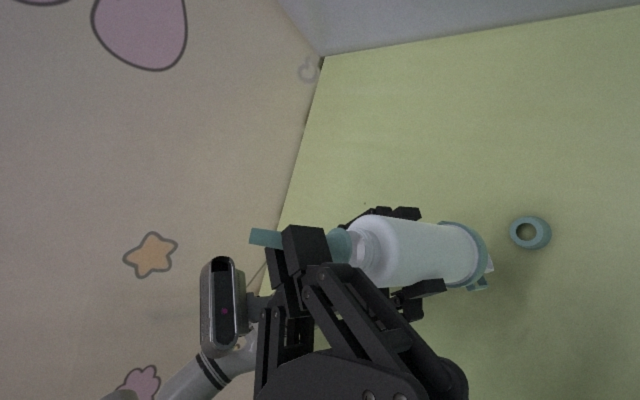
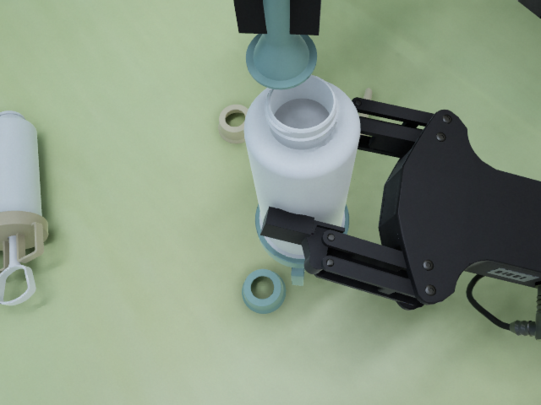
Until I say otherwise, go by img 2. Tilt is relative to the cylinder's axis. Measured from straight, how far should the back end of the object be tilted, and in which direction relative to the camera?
5°, away from the camera
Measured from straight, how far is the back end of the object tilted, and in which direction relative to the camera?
5°, toward the camera
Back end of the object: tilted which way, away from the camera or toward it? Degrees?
Toward the camera, 5°
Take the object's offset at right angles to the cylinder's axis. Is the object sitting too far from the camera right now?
Yes
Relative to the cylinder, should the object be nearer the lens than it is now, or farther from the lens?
Nearer
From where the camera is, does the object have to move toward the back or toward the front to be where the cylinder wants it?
front
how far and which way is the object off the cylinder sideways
5.9 mm left
